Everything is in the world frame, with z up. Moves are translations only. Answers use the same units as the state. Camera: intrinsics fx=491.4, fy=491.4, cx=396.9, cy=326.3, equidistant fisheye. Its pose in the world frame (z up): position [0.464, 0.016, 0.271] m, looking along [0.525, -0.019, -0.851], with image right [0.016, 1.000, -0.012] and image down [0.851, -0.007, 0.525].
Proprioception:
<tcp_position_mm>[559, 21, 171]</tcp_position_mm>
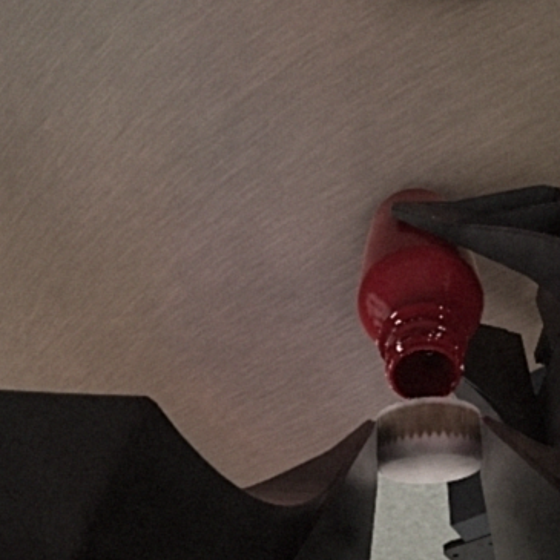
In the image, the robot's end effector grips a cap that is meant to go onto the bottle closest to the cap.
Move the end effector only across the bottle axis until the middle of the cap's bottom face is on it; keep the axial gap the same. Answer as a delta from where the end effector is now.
[5, 0, 0]
